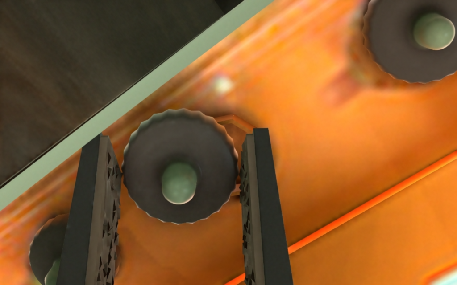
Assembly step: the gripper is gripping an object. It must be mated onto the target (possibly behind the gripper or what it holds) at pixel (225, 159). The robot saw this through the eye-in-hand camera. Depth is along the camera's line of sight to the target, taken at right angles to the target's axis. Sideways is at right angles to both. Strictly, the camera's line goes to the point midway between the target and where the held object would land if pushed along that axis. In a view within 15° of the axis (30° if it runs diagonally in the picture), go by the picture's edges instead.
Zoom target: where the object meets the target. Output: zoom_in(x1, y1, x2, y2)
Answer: zoom_in(60, 0, 340, 280)
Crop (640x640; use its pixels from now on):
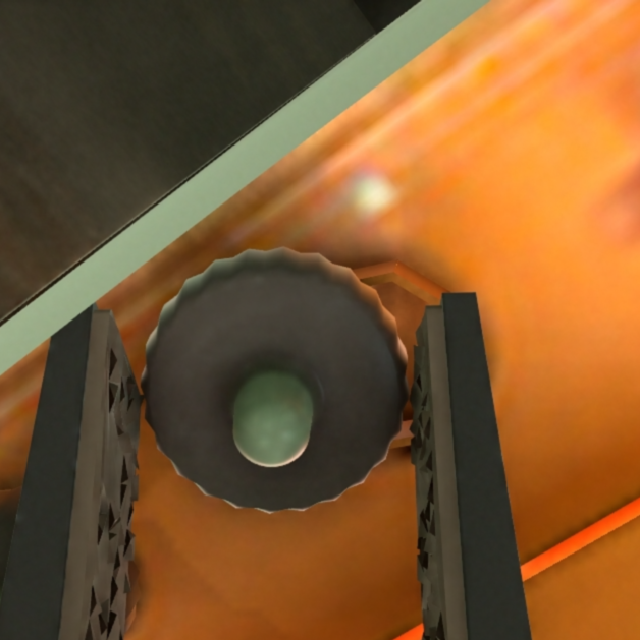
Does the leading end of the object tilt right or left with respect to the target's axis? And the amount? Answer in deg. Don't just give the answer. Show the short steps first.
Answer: Leading end at x=277, y=371
20 mm back along its center line: x=272, y=425
If it were straight, that would be at x=246, y=431
The difference has a component of 22.0 px right
At about 8.22 px/mm, that's 22.0 / 8.22 = 2.7 mm
Its tail end leans asin(2.7 / 20) = 8° that way, so its leading end points left
Answer: left, 8 degrees
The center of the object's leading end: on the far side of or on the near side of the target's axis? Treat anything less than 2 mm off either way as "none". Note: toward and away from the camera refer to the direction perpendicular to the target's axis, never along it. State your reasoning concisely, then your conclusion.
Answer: Leading end at x=277, y=371, target at x=378, y=365
Gap along the axis ≈ 19.0 mm
Pushed straight on, it lands at x=301, y=326
Its miss has a component of 7.4 px to the near side
Scale that way ≈ 6.0 px/mm
Offset = 7.4 / 6.0 = 1.2 mm
Answer: none
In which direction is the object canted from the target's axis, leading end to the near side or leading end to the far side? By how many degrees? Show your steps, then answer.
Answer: If it were straight, the object would be seen about 24° from end-on
It's seen about 19° from end-on
Its tail end leans 24 - 19 = 5° to the near side, so its leading end points to the far side
Answer: far side, 5 degrees
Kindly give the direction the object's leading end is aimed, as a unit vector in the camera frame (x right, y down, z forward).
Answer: [-0.06, -0.29, 0.95]
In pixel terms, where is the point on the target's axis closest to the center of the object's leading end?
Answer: x=364, y=414
